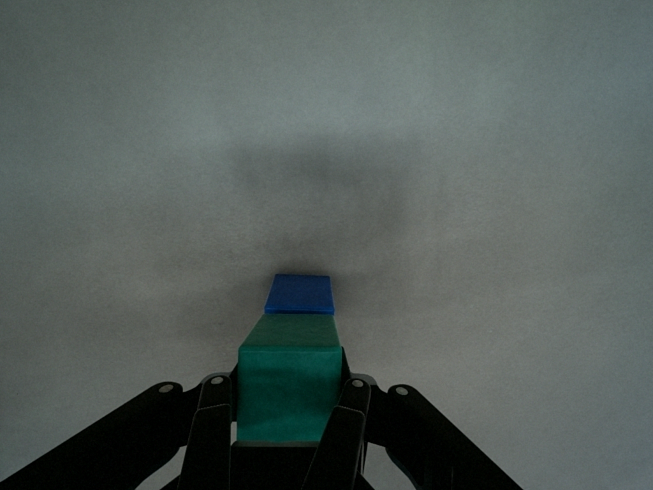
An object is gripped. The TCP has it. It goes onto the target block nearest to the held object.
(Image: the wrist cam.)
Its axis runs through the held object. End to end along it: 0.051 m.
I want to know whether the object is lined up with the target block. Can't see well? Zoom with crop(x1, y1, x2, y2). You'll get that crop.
crop(140, 270, 360, 490)
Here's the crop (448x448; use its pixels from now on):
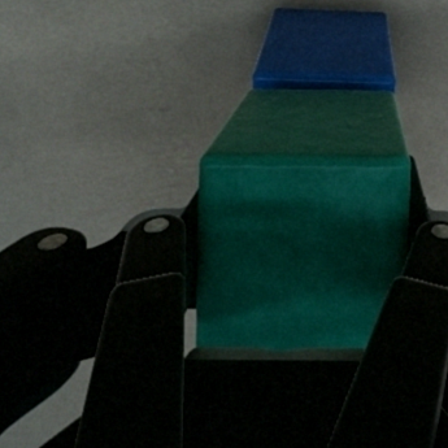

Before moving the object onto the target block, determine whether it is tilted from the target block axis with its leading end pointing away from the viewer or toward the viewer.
Away

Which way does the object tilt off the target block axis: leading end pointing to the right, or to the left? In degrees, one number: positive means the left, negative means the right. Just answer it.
-2

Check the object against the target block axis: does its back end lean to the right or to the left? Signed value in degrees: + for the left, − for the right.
+2

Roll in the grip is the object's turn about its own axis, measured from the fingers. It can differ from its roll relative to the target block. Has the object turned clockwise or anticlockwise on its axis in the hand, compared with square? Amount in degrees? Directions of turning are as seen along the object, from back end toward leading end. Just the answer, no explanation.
Anticlockwise, 1°

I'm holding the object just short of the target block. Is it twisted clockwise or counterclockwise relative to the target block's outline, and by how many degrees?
Counterclockwise, 2 degrees.

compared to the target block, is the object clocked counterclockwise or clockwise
counterclockwise
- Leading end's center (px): (319, 160)
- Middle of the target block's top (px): (322, 133)
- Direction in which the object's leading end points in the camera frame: [-0.05, -0.03, 1.00]
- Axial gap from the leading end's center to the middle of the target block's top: 12 mm
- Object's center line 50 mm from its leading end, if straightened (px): (306, 322)
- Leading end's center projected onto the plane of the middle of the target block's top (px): (322, 134)
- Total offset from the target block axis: 0 mm
